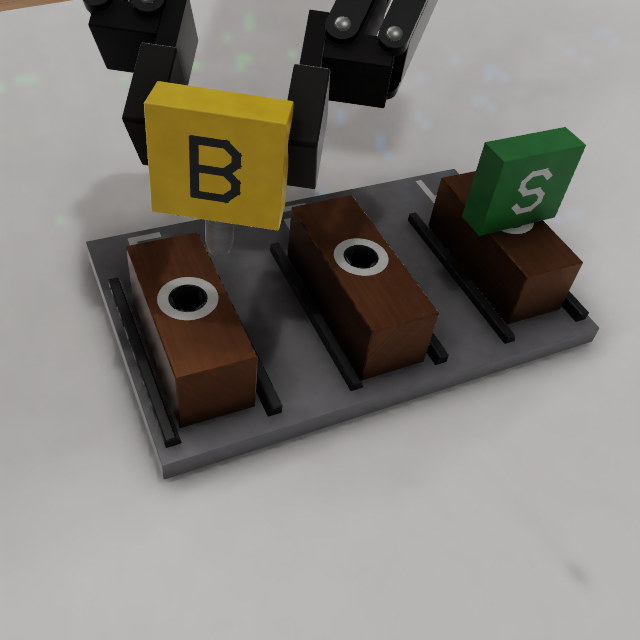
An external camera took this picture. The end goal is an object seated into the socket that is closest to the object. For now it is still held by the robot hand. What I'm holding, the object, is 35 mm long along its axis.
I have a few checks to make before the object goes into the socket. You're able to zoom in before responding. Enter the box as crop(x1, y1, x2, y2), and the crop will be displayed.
crop(120, 80, 370, 330)
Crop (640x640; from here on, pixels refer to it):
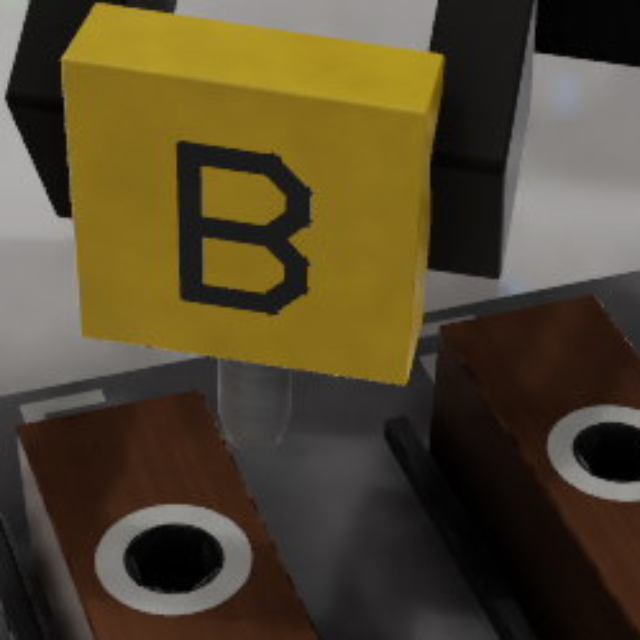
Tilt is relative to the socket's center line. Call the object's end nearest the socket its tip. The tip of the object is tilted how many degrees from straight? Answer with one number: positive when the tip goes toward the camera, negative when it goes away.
+3°
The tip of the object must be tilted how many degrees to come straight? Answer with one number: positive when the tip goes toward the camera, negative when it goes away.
-3°
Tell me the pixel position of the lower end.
(254, 437)
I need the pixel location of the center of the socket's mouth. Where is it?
(173, 557)
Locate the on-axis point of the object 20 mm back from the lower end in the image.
(255, 235)
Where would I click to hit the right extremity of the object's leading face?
(285, 437)
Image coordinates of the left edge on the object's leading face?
(223, 437)
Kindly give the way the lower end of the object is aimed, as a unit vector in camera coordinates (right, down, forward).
[-0.10, 0.71, 0.69]
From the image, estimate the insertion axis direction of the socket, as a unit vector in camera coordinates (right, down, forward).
[-0.10, 0.68, 0.73]
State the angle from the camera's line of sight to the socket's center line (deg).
44
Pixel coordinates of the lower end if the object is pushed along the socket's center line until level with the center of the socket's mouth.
(254, 563)
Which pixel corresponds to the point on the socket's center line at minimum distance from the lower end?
(167, 431)
